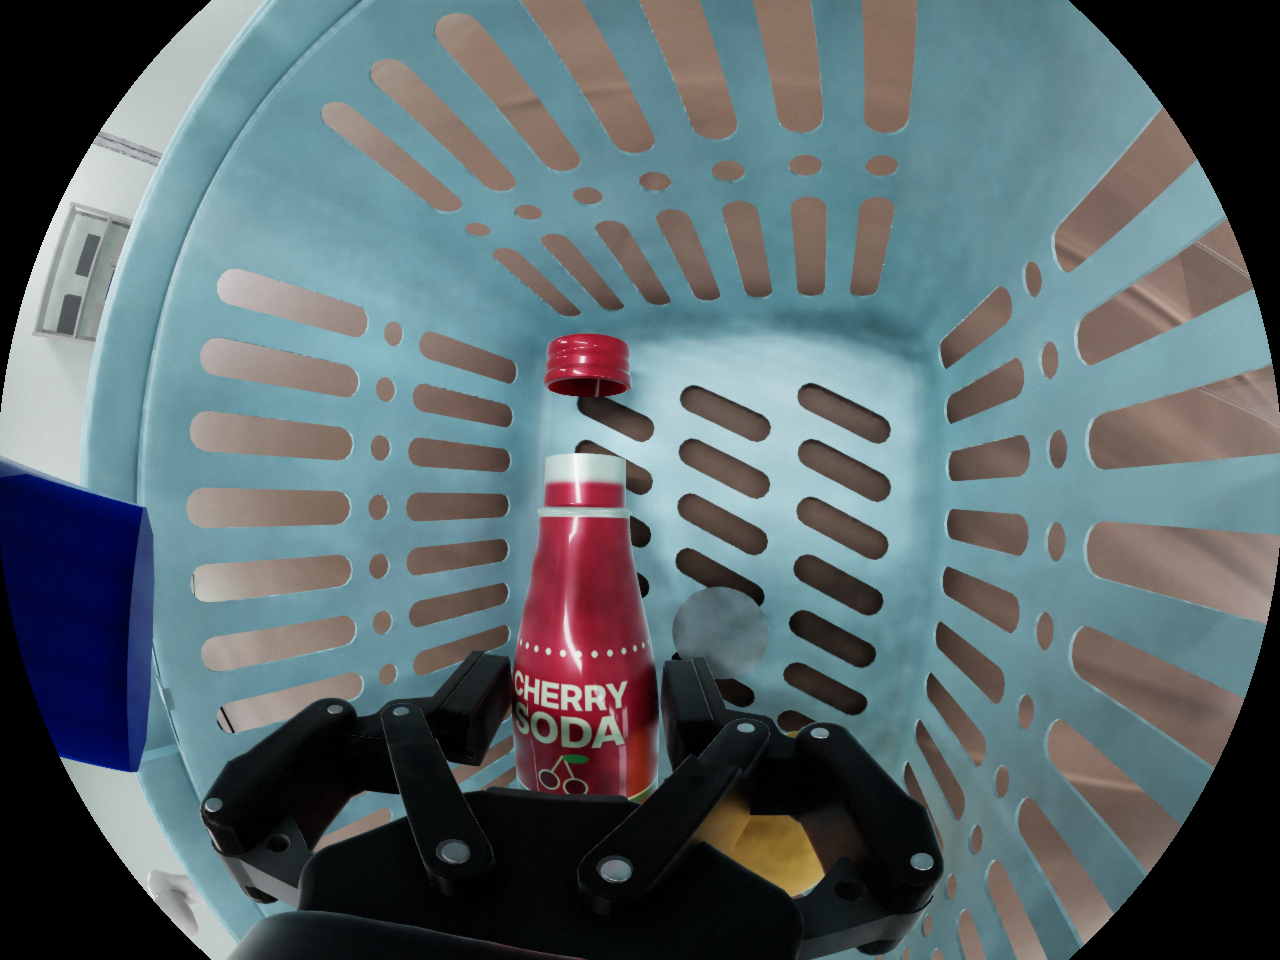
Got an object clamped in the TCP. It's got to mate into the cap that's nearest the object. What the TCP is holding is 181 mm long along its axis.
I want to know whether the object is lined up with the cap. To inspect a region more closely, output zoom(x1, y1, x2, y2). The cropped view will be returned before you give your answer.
zoom(380, 290, 810, 720)
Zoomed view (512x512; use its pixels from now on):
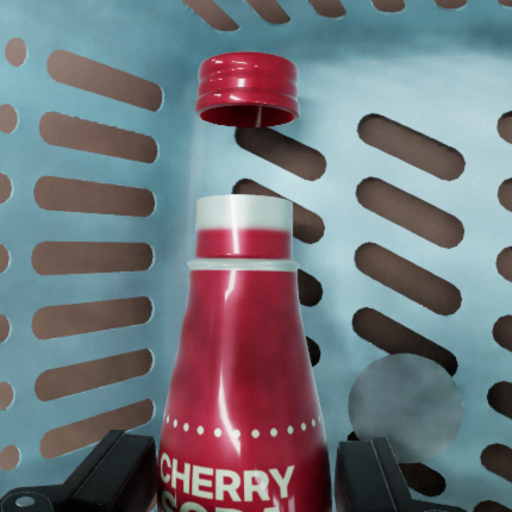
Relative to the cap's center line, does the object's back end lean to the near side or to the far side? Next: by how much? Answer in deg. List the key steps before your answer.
Leading end at (244,202)
50 mm back along its center line: (242,371)
If it were straight, that would be at (244,368)
The difference has a component of 3.2 px to the near side
At about 0.79 px/mm, that's 3.2 / 0.79 = 4.1 mm
Its back end leans asin(4.1 / 50) = 5° that way, so its leading end points to the far side
Answer: near side, 5 degrees
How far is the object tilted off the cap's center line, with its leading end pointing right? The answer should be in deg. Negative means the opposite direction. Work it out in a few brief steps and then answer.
Leading end at (244,202)
50 mm back along its center line: (242,371)
If it were straight, that would be at (244,368)
The difference has a component of 1.6 px left
At about 3.34 px/mm, that's 1.6 / 3.34 = 0.5 mm
Its back end leans asin(0.5 / 50) = 1° that way, so its leading end points right
Answer: 1
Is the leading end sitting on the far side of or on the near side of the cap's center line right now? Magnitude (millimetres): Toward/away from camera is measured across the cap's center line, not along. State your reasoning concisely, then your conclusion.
Leading end at (244,202), cap at (247,117)
Gap along the axis ≈ 27.0 mm
Pushed straight in, it lands at (246,114)
Its miss has a component of 2.3 px to the near side
Scale that way ≈ 0.77 px/mm
Offset = 2.3 / 0.77 = 3.0 mm
Answer: near side, 3.0 mm
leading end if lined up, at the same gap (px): (245,203)
